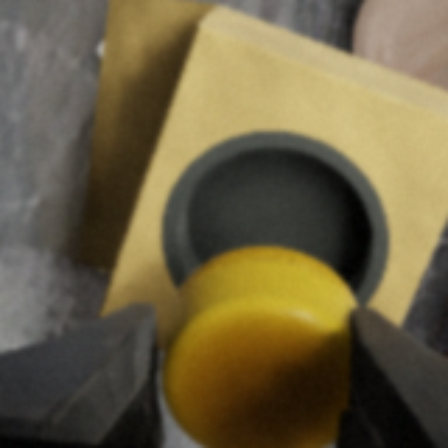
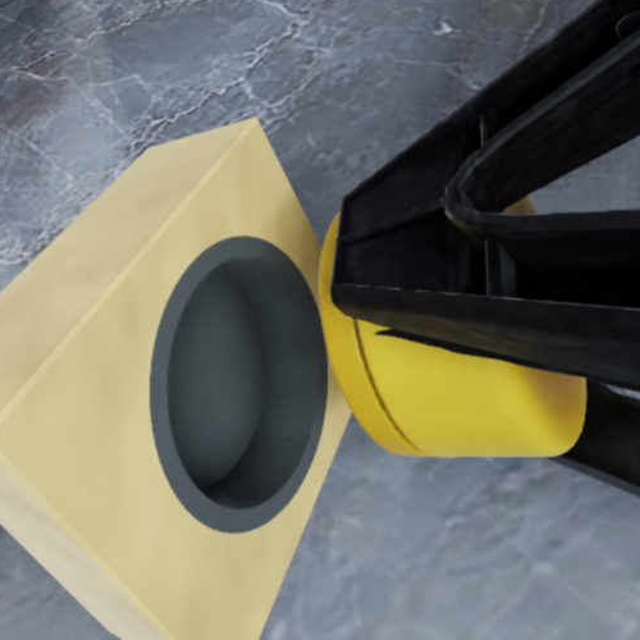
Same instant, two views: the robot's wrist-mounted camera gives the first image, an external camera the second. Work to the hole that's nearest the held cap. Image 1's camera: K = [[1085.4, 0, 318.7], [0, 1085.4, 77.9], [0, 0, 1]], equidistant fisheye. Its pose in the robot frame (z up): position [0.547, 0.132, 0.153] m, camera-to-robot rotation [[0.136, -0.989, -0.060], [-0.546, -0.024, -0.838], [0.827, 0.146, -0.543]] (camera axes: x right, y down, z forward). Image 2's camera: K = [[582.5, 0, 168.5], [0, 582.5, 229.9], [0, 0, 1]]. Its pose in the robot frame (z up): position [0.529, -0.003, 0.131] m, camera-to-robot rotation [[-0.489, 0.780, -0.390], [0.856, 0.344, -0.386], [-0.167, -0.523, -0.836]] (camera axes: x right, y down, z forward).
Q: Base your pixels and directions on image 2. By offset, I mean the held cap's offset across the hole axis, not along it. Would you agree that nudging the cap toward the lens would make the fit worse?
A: No

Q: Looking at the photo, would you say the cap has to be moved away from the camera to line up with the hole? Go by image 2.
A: No

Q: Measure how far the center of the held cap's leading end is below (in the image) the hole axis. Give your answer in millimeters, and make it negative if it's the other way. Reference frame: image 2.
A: -7.9

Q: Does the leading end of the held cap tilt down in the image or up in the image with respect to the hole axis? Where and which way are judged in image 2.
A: Down

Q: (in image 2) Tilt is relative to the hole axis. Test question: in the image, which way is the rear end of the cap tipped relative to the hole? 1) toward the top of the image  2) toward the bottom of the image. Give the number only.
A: 1
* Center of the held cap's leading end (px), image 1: [264, 331]
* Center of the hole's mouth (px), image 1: [274, 242]
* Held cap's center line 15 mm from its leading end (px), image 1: [263, 385]
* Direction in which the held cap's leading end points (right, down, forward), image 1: [-0.03, -0.32, 0.95]
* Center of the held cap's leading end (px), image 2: [387, 322]
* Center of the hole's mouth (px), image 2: [253, 377]
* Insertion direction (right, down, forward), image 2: [-0.70, 0.10, 0.70]
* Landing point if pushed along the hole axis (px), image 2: [268, 320]
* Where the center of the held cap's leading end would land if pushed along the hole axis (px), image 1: [274, 288]

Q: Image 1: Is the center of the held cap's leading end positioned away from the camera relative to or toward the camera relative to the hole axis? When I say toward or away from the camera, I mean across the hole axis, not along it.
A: Away

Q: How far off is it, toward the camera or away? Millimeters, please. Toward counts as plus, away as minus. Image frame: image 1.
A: -8.3 mm
